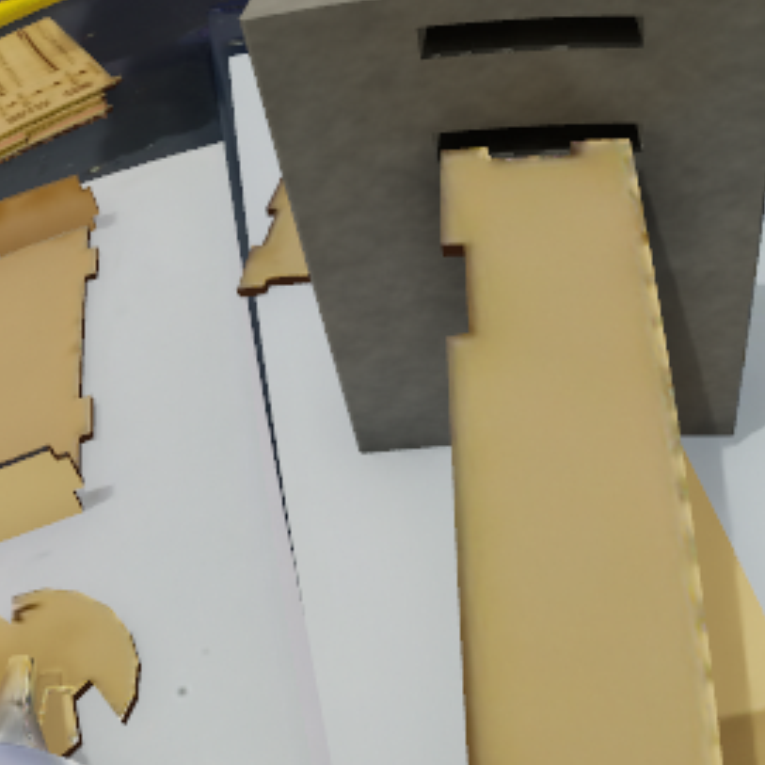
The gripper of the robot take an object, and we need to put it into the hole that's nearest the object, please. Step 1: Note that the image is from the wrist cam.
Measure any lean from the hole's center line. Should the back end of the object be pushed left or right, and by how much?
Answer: Left, 2.0°

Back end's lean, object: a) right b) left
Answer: a

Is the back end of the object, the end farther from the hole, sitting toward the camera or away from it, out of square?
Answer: Away from it

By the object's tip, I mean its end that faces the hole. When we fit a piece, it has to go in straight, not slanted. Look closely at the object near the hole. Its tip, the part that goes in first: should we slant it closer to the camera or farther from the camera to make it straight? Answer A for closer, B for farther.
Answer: B

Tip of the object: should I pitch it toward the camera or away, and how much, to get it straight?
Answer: Away, 12.5°
